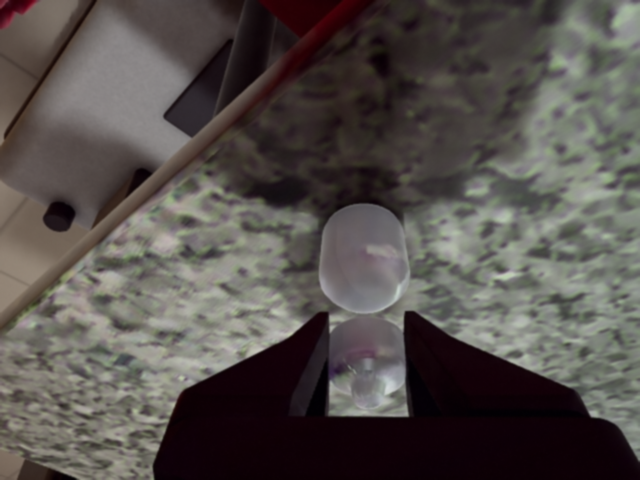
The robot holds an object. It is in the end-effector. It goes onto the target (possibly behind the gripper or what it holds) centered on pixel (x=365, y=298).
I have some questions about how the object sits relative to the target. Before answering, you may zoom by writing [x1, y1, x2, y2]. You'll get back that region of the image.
[250, 250, 450, 450]
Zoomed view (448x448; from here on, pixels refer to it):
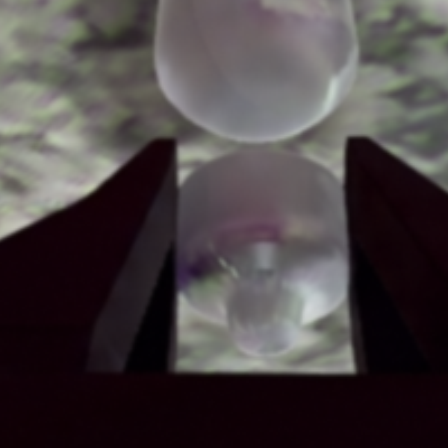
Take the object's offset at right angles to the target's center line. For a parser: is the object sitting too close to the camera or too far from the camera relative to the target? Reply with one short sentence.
It is too close to the camera.
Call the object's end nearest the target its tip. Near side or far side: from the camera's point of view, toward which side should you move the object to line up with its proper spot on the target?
Far side
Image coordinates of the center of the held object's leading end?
(260, 200)
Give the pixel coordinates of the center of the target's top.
(257, 108)
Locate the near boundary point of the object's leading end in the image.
(258, 145)
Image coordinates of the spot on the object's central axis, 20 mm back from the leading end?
(265, 335)
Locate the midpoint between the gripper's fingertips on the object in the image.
(260, 180)
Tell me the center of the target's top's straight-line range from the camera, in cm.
19.3 cm
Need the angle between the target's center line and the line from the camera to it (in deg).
50°
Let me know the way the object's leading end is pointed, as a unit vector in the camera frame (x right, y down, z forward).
[0.03, -0.69, 0.72]
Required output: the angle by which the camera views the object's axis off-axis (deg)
53°
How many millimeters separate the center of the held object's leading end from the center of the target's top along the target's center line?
17.2 mm
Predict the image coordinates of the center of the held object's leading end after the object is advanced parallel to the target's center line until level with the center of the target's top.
(257, 100)
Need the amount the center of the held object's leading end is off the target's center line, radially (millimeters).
1.7 mm
